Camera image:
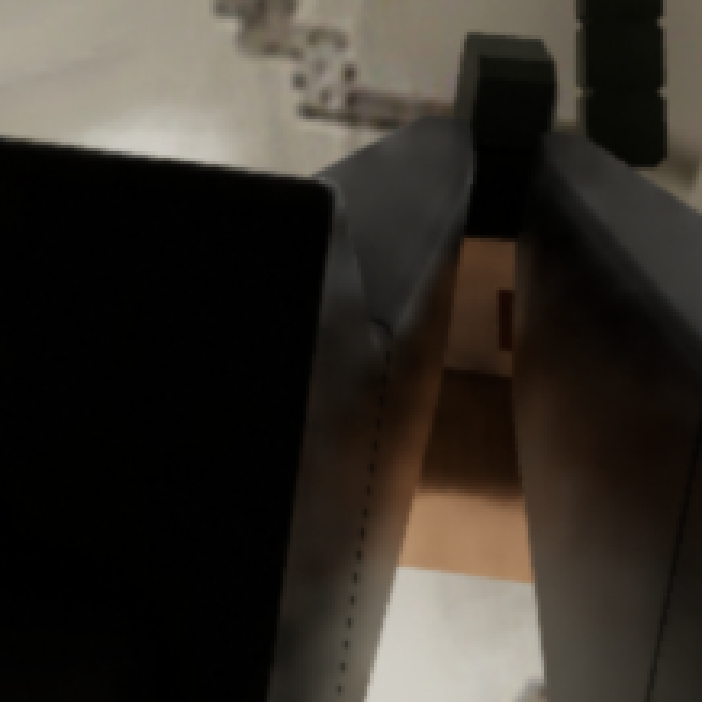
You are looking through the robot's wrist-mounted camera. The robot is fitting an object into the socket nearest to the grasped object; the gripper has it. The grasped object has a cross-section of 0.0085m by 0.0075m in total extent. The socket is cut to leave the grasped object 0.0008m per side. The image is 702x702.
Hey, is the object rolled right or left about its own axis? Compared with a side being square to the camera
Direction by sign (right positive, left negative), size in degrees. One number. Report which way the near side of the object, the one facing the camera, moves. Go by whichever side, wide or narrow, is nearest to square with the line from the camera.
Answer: 13

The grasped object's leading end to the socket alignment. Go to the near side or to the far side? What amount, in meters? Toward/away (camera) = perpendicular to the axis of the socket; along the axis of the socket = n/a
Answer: near side, 0.0016 m

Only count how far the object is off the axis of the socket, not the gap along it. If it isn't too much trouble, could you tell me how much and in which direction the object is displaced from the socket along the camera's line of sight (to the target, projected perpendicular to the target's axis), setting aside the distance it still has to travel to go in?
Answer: 1.6 mm away from the camera

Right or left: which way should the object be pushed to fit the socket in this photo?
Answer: It should be pushed to the right.

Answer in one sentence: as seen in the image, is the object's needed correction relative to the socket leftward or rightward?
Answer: Its needed correction is rightward.

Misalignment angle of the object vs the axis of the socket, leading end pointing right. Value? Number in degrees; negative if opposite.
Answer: 0

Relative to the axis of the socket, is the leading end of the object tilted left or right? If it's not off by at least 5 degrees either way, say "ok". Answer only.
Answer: ok

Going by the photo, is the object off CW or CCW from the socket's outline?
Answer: It's off 9° CCW.

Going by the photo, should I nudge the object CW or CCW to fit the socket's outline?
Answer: Nudge it 9° CW.

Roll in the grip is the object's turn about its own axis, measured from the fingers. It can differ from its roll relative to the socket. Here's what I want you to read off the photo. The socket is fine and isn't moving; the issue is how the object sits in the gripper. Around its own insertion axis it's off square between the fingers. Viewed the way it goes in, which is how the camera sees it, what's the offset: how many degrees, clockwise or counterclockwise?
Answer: 8 degrees counterclockwise

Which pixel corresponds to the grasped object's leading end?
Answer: [487, 223]

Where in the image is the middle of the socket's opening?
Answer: [551, 325]

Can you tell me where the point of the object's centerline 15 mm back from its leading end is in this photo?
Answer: [514, 56]

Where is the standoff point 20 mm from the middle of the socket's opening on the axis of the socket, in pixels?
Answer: [590, 103]

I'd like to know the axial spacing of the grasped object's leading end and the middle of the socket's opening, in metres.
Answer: 0.0072 m

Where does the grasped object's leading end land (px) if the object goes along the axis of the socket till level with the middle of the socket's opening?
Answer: [475, 300]
